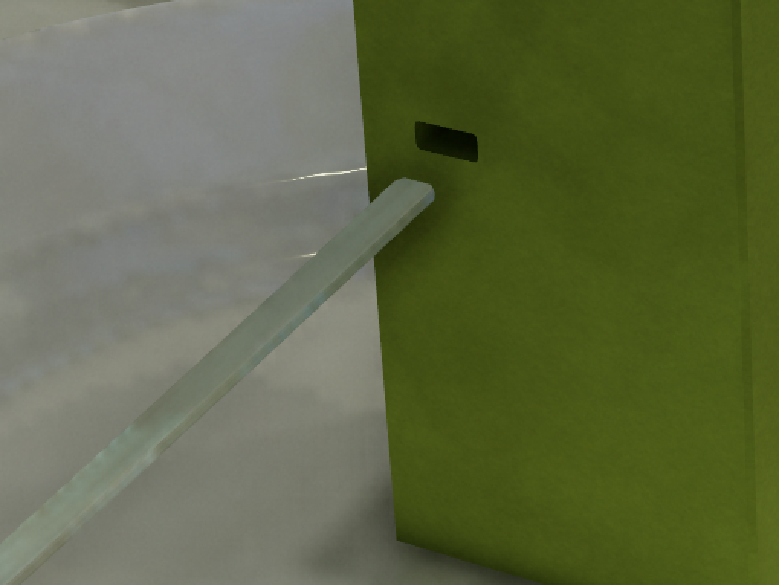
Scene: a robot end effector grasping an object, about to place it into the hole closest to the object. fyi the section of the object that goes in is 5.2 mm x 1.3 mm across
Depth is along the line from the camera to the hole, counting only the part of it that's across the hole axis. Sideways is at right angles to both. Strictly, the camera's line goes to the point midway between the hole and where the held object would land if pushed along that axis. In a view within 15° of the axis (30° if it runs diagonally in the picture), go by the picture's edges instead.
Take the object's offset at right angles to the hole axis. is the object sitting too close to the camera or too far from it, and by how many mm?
too far from the camera, 2.4 mm
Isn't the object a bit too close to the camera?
No
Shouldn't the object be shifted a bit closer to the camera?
Yes
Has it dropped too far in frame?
Yes
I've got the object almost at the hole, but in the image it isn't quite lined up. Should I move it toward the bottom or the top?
top
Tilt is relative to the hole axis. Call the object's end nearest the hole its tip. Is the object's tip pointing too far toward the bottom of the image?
No
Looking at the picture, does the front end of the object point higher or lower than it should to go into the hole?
higher
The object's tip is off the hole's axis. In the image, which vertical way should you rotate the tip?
Down
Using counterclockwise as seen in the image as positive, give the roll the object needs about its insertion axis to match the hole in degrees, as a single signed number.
-6
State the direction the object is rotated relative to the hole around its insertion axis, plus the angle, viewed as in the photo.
counterclockwise, 6°
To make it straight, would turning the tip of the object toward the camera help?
No
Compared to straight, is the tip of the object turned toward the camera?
Yes
